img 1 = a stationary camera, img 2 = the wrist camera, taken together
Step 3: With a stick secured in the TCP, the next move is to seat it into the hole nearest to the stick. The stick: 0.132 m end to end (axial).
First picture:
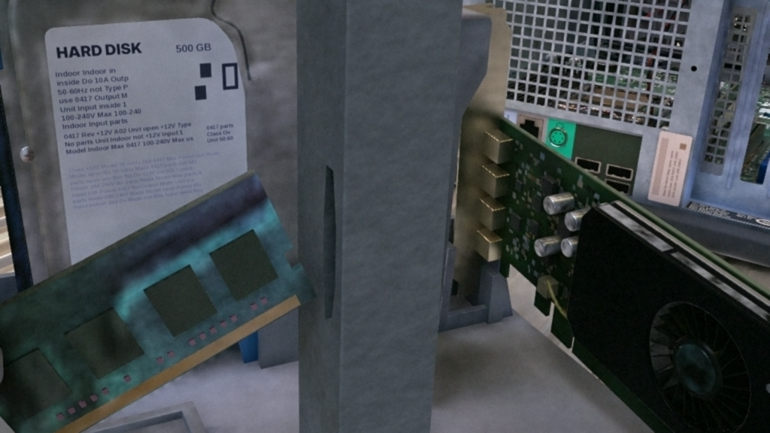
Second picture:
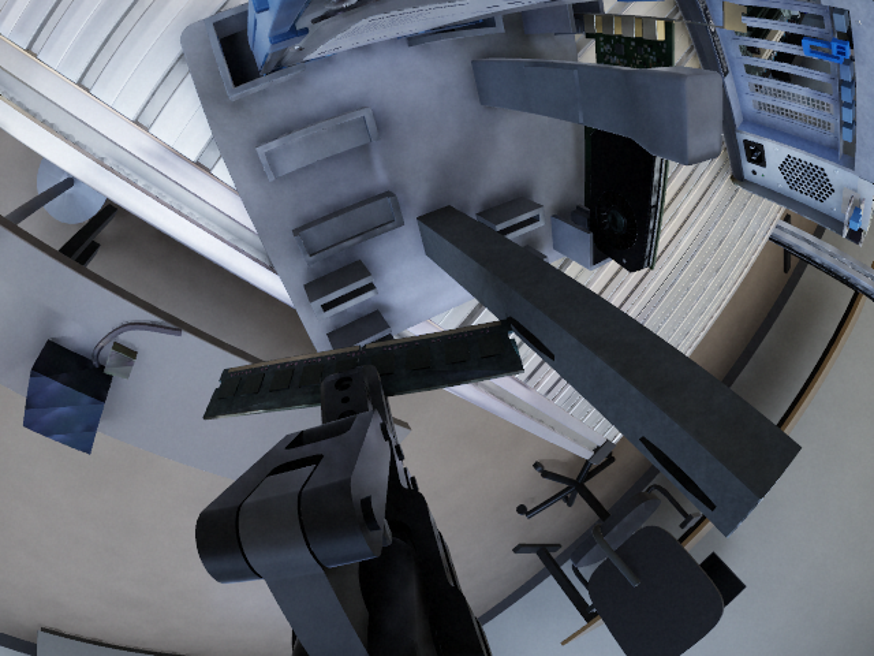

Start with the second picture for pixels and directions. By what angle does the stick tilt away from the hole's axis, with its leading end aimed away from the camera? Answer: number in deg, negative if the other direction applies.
-16

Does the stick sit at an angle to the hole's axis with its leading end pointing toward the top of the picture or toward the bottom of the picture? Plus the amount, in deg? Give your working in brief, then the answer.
Leading end at [516, 343]
50 mm back along its center line: [388, 366]
If it were straight, that would be at [397, 404]
The difference has a component of 39.6 px toward the top of the picture
At about 2.71 px/mm, that's 39.6 / 2.71 = 14.6 mm
Its rear end leans asin(14.6 / 50) = 17° that way, so its leading end points toward the bottom of the picture
Final answer: down, 17°

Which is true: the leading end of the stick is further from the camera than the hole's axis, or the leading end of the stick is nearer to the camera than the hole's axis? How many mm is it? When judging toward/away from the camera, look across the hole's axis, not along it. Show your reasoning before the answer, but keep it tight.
The second picture: leading end at [516, 343], hole at [528, 335]
The first picture: leading end at [286, 235], hole at [329, 249]
Let g be the gap along the axis, d the offset away from the second picture's camera, and s the offset downward in the second picture
s ≈ 0.5 mm
In the second picture it looks 5.5 mm out along the axis: 0.91 g + 0.4 d = 5.5
In the first picture it looks -4.0 mm across the axis (down is positive): 0.95 d - 0.31 s = -4.0
Solving: g = 7.8 mm, d = -4.0 mm
Final answer: nearer, 4.0 mm
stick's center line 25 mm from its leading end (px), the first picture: [167, 301]
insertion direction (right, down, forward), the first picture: [0.90, -0.14, 0.41]
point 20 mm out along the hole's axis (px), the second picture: [485, 358]
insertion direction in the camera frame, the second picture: [0.88, -0.42, 0.22]
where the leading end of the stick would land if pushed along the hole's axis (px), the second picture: [532, 335]
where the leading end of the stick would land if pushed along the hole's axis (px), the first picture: [324, 229]
